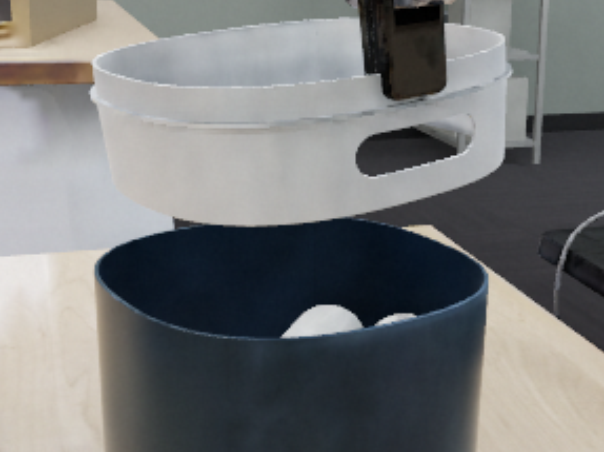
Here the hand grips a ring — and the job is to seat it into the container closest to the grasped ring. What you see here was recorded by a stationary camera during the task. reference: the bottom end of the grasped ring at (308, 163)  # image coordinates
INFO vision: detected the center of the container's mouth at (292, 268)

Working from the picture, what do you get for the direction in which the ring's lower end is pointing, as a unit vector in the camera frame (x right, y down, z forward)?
[0.05, 0.96, 0.28]
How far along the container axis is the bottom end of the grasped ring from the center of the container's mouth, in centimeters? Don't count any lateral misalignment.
4.10 cm
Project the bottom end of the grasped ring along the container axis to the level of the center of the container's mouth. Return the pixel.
(307, 274)
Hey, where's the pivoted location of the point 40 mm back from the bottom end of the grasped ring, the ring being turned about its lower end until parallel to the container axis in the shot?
(308, 48)
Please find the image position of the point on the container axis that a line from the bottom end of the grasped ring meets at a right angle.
(292, 158)
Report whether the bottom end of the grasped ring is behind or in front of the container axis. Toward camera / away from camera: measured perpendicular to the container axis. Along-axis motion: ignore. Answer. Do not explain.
in front
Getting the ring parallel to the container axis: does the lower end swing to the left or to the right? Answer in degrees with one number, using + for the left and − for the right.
5
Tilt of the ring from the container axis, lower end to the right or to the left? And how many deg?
right, 5°
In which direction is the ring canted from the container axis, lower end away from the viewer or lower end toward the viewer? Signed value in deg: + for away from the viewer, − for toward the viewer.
3
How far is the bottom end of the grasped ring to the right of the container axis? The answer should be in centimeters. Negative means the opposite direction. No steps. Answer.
0.54
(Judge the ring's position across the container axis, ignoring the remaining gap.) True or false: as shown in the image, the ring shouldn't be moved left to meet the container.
False
